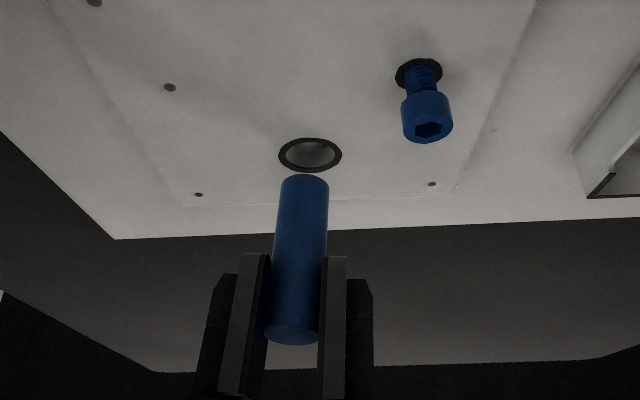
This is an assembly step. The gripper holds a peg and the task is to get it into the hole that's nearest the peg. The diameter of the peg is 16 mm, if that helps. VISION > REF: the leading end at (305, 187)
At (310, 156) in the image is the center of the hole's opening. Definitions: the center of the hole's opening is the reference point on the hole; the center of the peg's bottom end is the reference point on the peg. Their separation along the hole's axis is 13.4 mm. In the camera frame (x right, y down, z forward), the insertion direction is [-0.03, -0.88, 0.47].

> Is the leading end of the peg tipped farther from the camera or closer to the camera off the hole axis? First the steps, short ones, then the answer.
If it were straight, the peg would be seen about 60° from end-on
It's seen about 53° from end-on
Its tail end leans 60 - 53 = 7° closer to the camera, so its leading end points farther from the camera
So: farther
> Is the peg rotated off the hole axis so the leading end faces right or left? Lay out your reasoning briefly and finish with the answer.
Leading end at (305, 187)
30 mm back along its center line: (297, 270)
If it were straight, that would be at (306, 275)
The difference has a component of 8.8 px left
At about 3.39 px/mm, that's 8.8 / 3.39 = 2.6 mm
Its tail end leans asin(2.6 / 30) = 5° that way, so its leading end points right
So: right
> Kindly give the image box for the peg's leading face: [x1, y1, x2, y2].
[280, 172, 329, 201]
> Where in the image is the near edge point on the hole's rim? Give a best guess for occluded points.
(310, 141)
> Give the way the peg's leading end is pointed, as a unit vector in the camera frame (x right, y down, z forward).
[0.06, -0.81, 0.58]
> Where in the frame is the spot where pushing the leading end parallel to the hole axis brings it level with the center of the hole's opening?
(304, 153)
